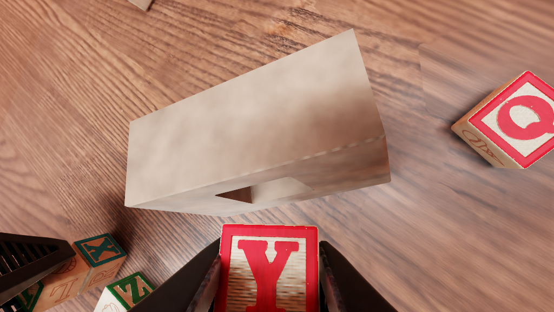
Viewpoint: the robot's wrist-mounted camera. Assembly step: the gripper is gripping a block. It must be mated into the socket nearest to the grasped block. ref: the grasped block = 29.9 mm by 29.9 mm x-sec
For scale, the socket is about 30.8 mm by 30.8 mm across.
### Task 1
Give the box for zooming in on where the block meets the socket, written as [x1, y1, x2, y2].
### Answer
[170, 102, 380, 312]
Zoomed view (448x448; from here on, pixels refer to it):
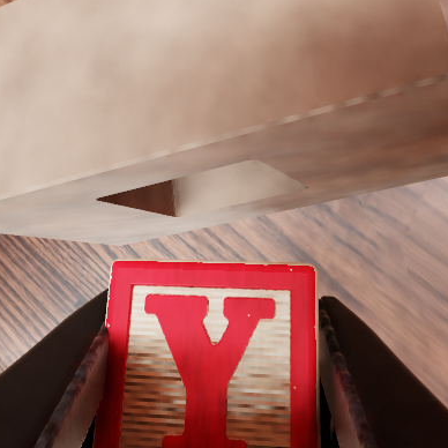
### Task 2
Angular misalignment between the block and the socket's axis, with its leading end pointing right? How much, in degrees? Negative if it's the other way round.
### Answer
10
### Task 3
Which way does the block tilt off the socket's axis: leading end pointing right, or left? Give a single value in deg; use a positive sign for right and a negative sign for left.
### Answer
10
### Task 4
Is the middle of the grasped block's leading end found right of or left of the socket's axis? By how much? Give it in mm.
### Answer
right, 1.0 mm
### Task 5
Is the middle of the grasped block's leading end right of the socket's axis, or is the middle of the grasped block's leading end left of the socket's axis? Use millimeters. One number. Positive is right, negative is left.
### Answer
1.0
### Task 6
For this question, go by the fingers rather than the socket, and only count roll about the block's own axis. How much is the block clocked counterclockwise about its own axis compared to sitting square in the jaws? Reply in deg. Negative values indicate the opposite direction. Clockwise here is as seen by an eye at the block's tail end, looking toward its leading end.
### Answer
6
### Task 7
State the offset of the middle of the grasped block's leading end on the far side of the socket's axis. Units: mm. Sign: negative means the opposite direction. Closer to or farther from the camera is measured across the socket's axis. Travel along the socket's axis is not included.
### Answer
-8.3
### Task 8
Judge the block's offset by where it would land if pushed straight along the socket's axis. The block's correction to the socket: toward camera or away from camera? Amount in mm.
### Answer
Away from camera, 8.3 mm.
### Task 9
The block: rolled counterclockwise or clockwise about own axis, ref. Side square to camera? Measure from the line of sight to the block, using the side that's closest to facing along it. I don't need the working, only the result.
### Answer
counterclockwise
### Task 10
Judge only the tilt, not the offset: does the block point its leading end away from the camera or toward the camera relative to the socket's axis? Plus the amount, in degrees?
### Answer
toward, 1 deg
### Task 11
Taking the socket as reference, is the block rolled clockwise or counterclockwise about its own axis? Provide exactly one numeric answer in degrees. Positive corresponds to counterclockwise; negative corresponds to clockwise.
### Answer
-17
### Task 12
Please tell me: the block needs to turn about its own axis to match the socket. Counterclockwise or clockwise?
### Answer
counterclockwise
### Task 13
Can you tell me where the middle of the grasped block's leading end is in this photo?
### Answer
(224, 267)
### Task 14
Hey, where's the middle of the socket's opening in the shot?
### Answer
(209, 193)
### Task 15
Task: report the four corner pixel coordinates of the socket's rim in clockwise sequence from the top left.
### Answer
(92, 199), (255, 158), (310, 188), (177, 217)
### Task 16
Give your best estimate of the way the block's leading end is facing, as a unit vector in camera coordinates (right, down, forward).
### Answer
[0.04, -0.94, 0.33]
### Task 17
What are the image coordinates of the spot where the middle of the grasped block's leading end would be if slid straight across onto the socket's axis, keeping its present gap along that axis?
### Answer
(219, 272)
